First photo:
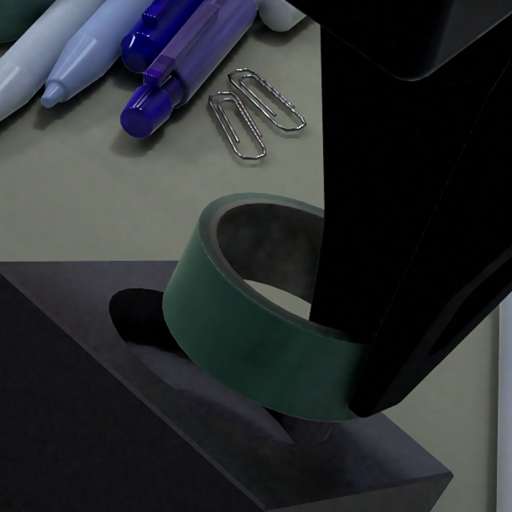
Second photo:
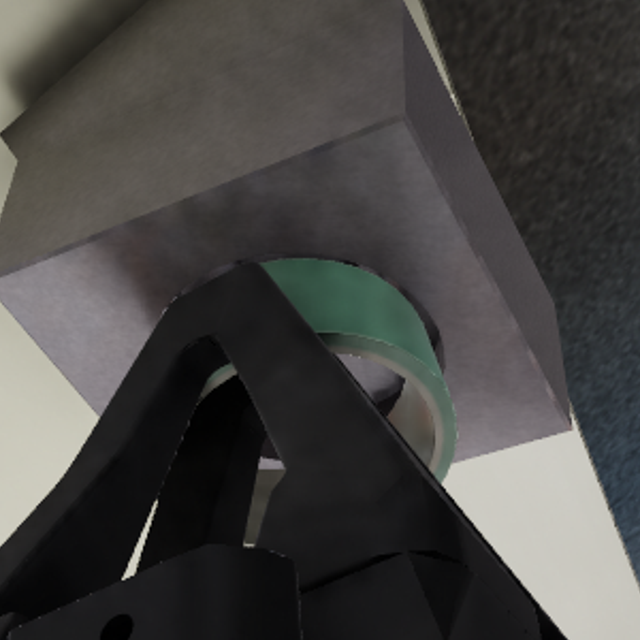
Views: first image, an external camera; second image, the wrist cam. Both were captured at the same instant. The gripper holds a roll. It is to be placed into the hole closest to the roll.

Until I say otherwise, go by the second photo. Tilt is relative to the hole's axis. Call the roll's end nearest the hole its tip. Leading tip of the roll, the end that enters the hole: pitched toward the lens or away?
Away
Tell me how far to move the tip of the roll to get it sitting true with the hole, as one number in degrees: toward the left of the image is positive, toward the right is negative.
-10.7°
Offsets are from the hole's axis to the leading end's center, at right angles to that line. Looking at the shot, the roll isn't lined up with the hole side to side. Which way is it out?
Left
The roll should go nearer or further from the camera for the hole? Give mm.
Further, 8.1 mm.
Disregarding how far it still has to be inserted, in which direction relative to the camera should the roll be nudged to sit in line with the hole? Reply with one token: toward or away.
away
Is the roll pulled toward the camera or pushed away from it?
pulled
